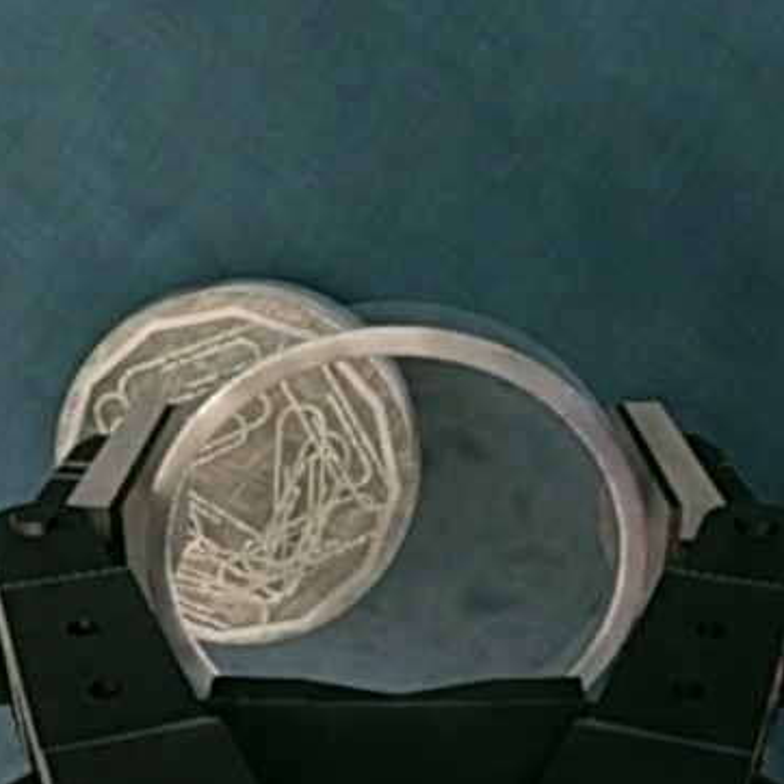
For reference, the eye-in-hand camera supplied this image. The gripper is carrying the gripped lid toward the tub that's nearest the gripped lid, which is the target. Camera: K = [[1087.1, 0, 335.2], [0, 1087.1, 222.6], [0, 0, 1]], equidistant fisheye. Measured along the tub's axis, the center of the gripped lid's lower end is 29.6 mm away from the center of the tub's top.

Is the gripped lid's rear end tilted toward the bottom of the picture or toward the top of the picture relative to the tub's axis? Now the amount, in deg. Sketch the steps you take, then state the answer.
Leading end at [395, 527]
10 mm back along its center line: [395, 565]
If it were straight, that would be at [396, 549]
The difference has a component of 16.7 px toward the bottom of the picture
At about 7.83 px/mm, that's 16.7 / 7.83 = 2.1 mm
Its rear end leans asin(2.1 / 10) = 12° that way, so its leading end points toward the top of the picture
So: 12 degrees down
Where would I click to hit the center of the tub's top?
[226, 478]
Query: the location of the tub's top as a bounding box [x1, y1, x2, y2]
[60, 307, 399, 638]
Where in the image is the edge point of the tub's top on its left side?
[60, 472]
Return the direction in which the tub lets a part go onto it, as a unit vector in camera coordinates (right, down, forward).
[0.05, 0.02, 1.00]
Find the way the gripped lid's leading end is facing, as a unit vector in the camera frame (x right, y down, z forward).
[0.05, -0.19, 0.98]
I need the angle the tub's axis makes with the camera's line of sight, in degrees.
15
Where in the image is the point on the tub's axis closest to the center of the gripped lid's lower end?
[193, 525]
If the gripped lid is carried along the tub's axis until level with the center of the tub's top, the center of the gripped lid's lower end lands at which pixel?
[394, 479]
